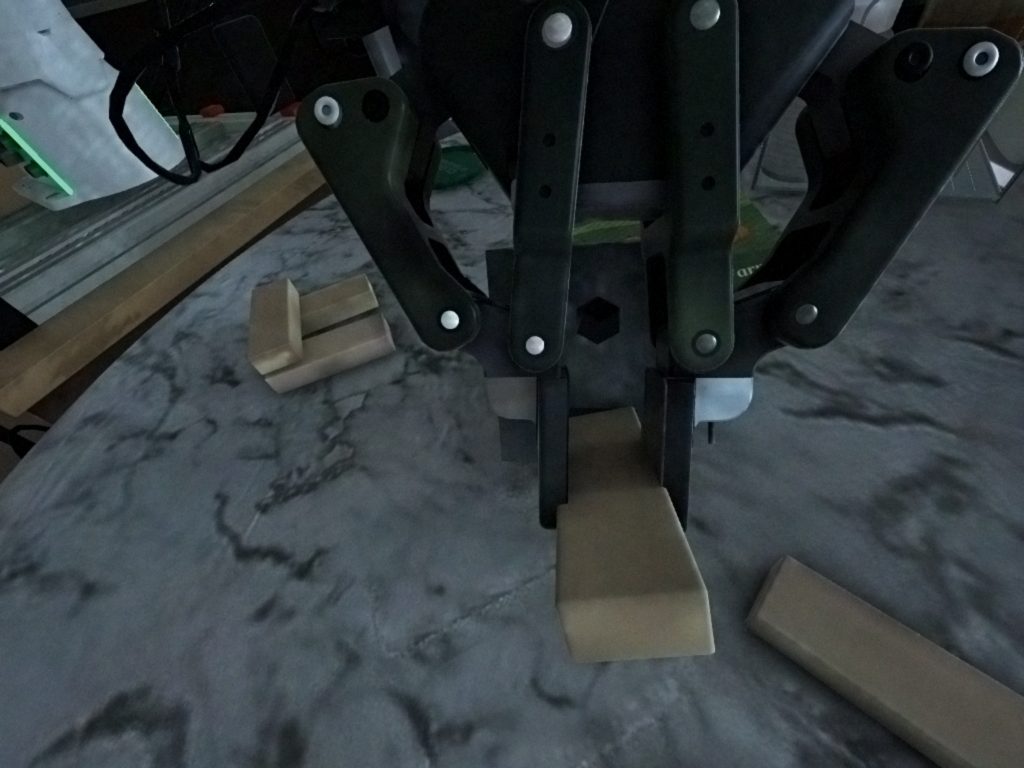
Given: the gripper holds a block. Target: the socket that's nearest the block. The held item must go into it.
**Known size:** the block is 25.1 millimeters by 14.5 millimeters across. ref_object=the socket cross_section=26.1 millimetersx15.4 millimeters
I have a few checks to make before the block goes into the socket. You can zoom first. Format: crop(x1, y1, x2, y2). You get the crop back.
crop(390, 310, 730, 650)
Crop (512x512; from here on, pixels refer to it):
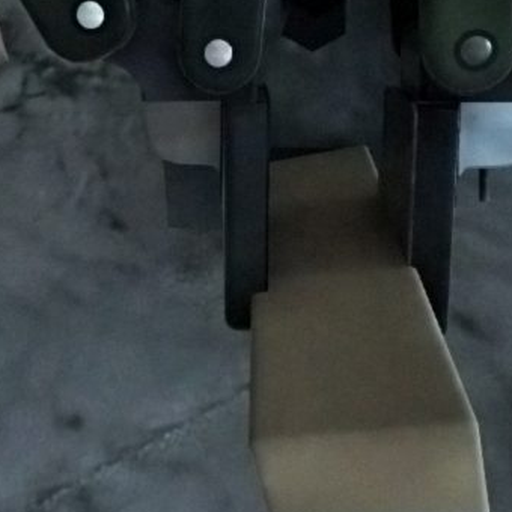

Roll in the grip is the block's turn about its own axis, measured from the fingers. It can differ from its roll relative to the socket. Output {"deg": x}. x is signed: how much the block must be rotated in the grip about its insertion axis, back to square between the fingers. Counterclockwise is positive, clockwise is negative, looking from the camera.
{"deg": -11.9}
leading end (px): (314, 182)

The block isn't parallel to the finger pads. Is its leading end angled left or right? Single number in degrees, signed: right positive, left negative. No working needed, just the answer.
0.3
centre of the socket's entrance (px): (312, 179)
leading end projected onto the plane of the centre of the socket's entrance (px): (315, 179)

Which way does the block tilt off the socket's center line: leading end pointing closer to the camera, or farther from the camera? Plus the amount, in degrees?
closer, 0.8°

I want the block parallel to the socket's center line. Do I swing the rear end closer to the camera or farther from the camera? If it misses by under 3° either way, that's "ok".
ok

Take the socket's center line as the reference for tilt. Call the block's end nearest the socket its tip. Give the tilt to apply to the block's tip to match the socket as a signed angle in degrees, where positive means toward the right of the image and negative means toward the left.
+6.4°
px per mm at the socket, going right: 4.5
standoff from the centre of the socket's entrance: 1.7 mm

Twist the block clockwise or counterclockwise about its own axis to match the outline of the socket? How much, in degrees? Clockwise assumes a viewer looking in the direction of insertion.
clockwise, 10.6°
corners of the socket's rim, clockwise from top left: (254, 146), (372, 149), (370, 212), (255, 206)
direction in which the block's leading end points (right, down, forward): [0.11, -0.35, 0.93]
